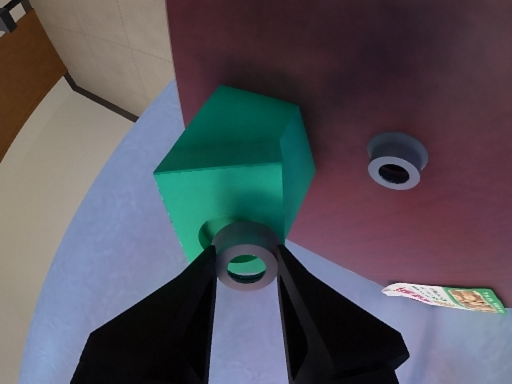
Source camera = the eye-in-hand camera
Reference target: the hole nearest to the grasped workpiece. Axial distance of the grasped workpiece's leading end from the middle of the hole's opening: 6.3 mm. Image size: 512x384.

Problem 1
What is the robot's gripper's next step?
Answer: Swing the grasped workpiece's rear end 2.2° left and 12.7° away from the camera, pivoting on its leading end. Shift the grasped workpiece 8.0 mm left. Then push it straight in.
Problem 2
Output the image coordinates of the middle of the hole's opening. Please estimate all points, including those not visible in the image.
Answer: [232, 241]
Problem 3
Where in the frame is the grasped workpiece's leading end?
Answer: [246, 251]
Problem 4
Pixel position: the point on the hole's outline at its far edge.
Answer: [231, 262]
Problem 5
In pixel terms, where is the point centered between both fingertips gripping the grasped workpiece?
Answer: [246, 254]
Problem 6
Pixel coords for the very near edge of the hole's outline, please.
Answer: [234, 215]
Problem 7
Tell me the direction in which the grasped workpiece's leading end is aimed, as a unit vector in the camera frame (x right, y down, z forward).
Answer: [-0.03, -0.38, 0.92]
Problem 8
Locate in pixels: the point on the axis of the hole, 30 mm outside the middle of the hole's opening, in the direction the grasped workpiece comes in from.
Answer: [226, 287]
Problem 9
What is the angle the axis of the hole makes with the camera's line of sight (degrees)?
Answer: 47.4°
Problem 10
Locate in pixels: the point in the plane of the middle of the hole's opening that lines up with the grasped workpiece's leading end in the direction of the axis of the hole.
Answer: [247, 242]
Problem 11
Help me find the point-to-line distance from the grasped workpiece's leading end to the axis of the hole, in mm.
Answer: 8.0 mm
